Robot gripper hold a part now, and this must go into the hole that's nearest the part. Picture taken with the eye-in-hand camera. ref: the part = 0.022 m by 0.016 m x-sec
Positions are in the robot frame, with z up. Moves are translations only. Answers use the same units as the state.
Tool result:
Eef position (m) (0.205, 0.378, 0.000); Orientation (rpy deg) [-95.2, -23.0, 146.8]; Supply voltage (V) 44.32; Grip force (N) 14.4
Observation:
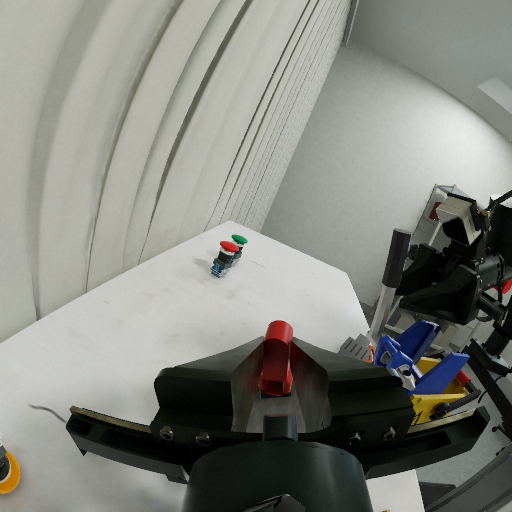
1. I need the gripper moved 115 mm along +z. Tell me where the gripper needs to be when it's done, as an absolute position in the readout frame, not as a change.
(0.205, 0.378, 0.115)
